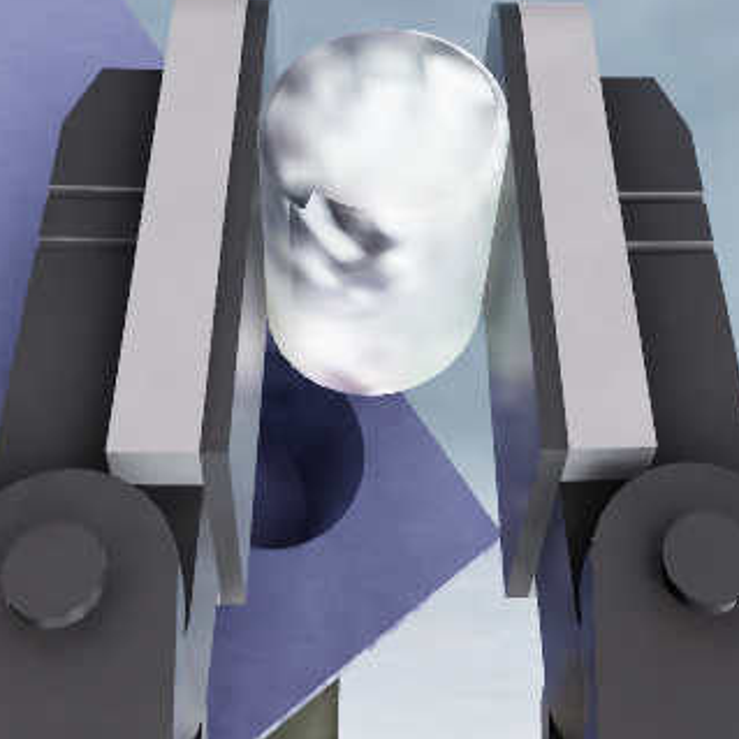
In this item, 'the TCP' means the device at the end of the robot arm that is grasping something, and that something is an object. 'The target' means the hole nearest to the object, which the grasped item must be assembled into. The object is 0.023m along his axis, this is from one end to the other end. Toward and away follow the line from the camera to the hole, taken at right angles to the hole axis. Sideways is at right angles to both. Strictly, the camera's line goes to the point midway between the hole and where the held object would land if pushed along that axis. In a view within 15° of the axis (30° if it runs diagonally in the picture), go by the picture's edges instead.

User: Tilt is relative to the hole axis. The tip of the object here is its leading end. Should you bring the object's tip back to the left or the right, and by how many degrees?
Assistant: The left, 19°
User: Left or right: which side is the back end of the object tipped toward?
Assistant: Left
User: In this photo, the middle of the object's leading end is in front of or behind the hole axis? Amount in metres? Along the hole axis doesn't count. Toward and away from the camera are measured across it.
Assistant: Behind, 0.0023 m
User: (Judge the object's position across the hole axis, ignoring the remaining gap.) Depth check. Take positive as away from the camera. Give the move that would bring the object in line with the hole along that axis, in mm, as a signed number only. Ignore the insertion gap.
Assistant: -2.3
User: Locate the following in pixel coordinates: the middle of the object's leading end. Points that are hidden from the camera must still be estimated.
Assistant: (375, 299)
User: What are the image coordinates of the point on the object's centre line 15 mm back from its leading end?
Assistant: (382, 188)
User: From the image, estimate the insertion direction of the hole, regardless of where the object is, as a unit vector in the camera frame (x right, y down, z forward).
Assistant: [-0.47, 0.57, 0.67]
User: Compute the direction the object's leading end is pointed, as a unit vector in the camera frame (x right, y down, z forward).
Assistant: [-0.10, 0.65, 0.75]
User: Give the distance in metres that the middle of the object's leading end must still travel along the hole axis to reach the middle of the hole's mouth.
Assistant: 0.0221 m
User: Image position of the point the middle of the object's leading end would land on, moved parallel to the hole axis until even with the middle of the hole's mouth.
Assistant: (270, 414)
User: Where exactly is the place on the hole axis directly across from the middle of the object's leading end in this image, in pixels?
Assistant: (374, 332)
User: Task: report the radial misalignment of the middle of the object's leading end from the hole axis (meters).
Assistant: 0.0029 m
